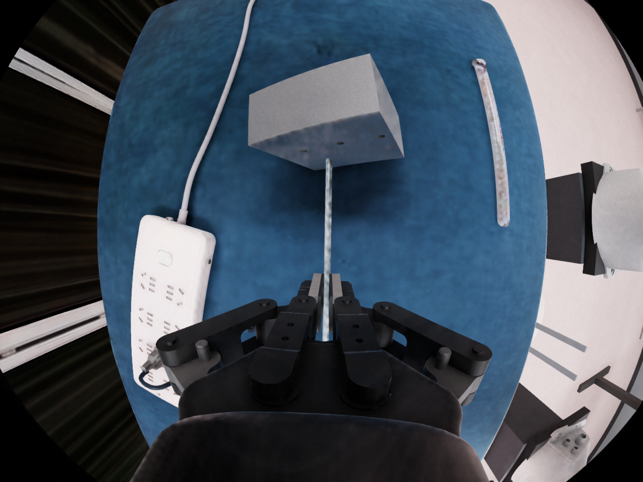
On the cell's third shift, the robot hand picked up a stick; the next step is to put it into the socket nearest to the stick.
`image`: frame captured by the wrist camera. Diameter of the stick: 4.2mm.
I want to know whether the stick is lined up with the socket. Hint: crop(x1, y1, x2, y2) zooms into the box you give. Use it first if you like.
crop(280, 120, 380, 220)
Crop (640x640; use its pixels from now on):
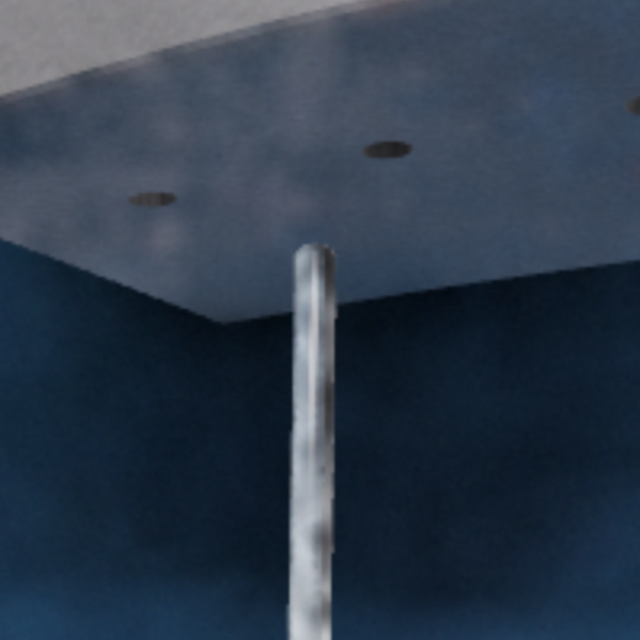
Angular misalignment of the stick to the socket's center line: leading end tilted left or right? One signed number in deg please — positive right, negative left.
4
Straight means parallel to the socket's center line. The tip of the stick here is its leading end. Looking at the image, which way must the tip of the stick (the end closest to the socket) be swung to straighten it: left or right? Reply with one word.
left
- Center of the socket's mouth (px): x=387, y=150
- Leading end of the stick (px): x=315, y=247
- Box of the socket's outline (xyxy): [361, 141, 413, 159]
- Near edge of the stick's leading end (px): x=314, y=240
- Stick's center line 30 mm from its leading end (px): x=311, y=523
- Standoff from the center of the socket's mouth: 10 mm
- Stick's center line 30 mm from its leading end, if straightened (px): x=333, y=525
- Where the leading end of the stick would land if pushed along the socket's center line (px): x=309, y=159
